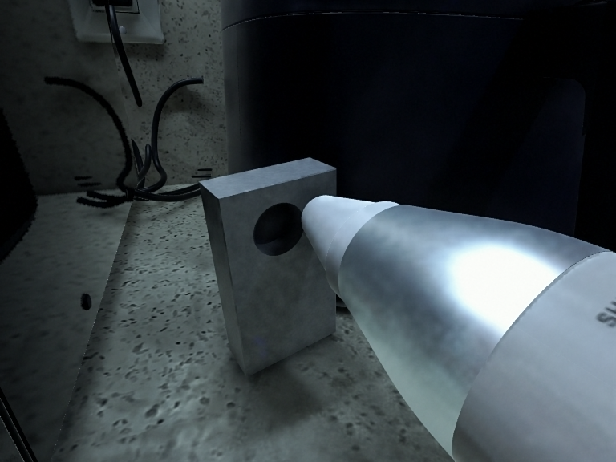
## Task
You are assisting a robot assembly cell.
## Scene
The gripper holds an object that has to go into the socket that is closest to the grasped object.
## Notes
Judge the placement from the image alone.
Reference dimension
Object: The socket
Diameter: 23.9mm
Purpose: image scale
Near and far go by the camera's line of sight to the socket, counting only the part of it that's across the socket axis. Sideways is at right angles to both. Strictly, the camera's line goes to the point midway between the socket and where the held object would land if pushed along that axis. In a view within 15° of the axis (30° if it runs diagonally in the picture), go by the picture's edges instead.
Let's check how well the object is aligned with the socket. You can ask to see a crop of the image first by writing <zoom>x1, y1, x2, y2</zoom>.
<zoom>200, 60, 510, 370</zoom>
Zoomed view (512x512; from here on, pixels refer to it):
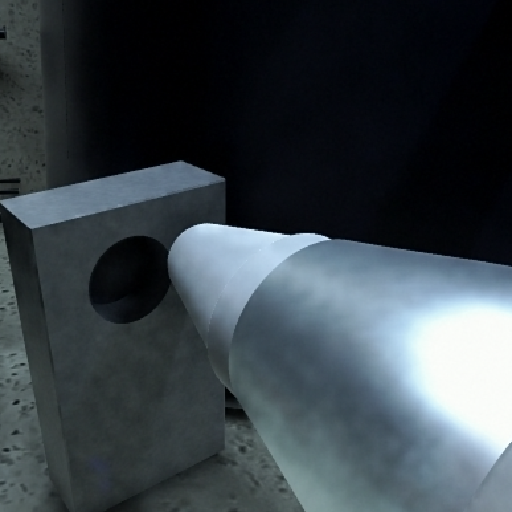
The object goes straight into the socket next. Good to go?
No. Tilt the object's tail end 2 degrees toward the top of the picture and 3 degrees away from the viewer, pivoting on its leading end. Move the object 14.1 mm toward the bottom of the picture and 7.3 mm toward the viewer. Then slide it straight in.
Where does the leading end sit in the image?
(194, 254)
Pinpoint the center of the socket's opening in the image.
(132, 280)
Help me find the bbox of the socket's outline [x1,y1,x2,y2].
[88, 235, 172, 323]
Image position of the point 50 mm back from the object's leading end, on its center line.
(331, 348)
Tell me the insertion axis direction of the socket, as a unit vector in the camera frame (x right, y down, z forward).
[-0.54, -0.37, 0.75]
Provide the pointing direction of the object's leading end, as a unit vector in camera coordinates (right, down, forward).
[-0.48, -0.38, 0.79]
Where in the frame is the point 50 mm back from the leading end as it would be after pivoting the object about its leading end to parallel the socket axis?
(344, 345)
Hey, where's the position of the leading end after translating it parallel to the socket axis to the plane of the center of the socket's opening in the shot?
(181, 247)
